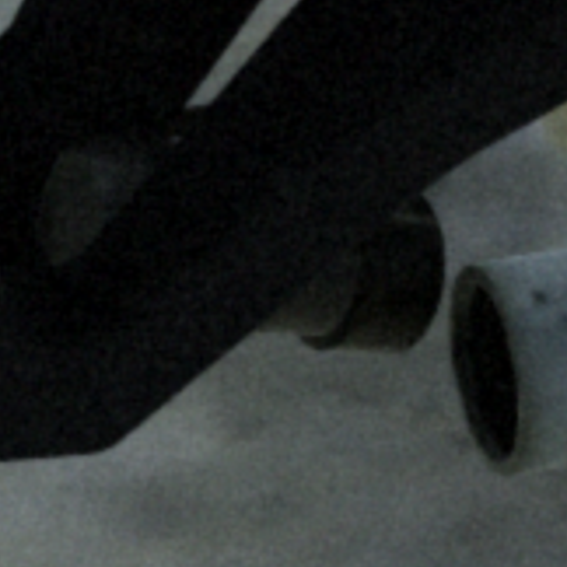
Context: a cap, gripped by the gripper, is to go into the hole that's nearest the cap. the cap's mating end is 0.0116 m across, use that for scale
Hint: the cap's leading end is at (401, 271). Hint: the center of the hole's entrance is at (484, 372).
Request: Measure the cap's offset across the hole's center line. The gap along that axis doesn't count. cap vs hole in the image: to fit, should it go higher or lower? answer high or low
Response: low
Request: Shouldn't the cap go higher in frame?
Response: No
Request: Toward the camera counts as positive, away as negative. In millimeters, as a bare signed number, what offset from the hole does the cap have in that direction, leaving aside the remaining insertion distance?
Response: -6.0
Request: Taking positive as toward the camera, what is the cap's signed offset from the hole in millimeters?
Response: -6.0 mm
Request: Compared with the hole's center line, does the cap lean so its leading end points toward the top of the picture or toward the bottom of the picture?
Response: down
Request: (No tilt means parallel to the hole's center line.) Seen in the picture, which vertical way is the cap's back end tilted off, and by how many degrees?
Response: Up, 12°
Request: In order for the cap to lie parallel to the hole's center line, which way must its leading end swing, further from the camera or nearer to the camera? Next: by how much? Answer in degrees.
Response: 18° nearer
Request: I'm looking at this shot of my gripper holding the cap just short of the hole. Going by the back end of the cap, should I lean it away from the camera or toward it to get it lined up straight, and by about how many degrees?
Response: Away from the camera, 18°
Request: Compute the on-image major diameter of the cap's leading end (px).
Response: 169
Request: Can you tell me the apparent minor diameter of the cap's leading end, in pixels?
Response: 91
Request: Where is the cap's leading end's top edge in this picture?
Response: (400, 187)
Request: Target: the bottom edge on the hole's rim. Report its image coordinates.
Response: (499, 462)
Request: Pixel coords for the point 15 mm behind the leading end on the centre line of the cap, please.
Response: (208, 253)
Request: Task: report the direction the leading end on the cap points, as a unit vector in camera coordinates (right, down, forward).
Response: [0.84, -0.02, 0.55]
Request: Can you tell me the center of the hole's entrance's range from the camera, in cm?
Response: 12.5 cm
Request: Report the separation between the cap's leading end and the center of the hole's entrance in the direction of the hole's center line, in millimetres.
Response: 2.8
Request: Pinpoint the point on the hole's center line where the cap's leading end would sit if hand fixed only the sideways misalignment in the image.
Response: (444, 379)
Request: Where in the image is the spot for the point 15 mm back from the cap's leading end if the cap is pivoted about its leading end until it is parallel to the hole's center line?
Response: (190, 307)
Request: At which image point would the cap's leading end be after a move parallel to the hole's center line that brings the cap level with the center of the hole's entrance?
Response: (439, 265)
